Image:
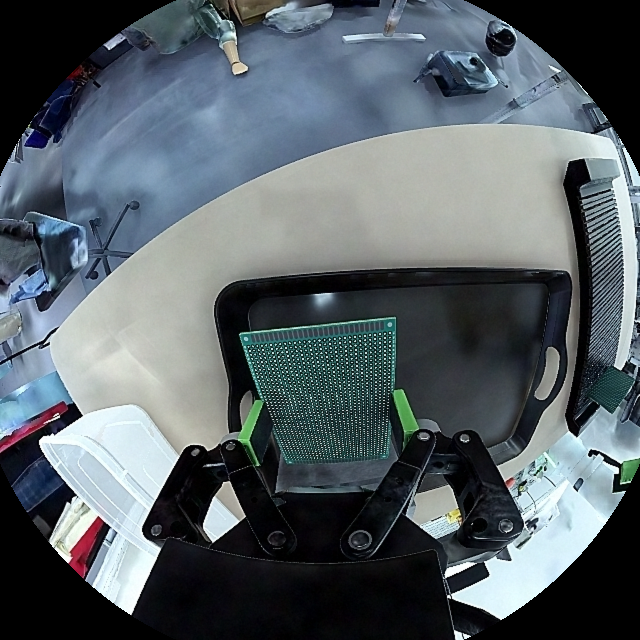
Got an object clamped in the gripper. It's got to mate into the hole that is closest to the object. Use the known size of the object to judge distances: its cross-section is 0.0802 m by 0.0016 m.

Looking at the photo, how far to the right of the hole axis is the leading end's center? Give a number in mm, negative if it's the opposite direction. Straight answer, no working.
+0.2

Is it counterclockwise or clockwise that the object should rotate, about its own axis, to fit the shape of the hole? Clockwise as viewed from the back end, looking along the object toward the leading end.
Counterclockwise

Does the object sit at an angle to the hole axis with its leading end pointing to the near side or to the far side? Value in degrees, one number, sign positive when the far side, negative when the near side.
+8

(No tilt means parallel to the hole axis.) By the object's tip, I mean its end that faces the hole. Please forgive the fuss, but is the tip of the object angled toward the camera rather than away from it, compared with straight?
No
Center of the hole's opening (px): [340, 486]
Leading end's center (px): [336, 462]
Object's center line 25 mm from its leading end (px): [334, 444]
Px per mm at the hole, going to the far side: 0.9
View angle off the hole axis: 35°
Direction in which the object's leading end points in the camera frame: [0.13, 0.91, 0.40]
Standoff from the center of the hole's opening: 35.3 mm
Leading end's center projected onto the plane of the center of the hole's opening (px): [340, 486]
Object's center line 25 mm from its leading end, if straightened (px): [333, 441]
